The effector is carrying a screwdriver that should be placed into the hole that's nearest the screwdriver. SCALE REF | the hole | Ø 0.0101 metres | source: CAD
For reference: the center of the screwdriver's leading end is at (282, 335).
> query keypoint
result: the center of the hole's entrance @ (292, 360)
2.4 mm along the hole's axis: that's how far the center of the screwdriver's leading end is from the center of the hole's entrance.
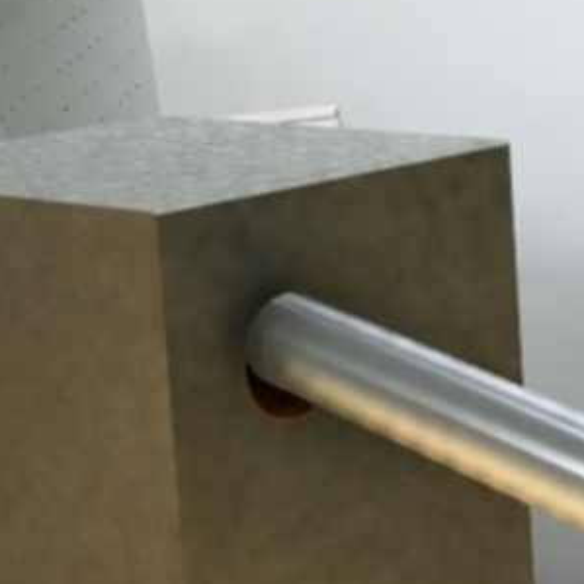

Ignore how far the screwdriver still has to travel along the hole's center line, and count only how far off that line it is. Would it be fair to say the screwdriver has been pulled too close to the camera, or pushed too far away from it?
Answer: pulled
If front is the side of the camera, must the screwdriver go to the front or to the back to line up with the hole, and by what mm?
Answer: To the back, 4 mm.
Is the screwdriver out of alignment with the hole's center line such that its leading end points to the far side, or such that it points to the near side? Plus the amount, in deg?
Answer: Far side, 3°
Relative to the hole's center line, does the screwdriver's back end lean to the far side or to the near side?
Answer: Near side
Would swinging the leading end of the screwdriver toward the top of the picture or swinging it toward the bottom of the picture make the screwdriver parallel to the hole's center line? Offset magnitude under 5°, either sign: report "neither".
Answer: Down
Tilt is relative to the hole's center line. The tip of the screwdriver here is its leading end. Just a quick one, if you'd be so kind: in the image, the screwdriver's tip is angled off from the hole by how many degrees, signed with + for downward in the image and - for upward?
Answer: -10°
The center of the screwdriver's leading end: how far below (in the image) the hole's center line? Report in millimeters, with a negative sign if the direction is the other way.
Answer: -2
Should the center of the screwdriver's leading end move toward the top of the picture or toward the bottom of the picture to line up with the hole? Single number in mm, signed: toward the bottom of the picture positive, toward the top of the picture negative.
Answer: 2
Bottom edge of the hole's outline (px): (281, 418)
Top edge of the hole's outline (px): (302, 302)
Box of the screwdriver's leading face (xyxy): [242, 290, 320, 381]
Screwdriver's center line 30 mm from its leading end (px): (512, 438)
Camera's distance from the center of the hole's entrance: 21.2 cm
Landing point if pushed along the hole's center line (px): (262, 333)
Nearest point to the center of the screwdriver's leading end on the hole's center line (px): (311, 363)
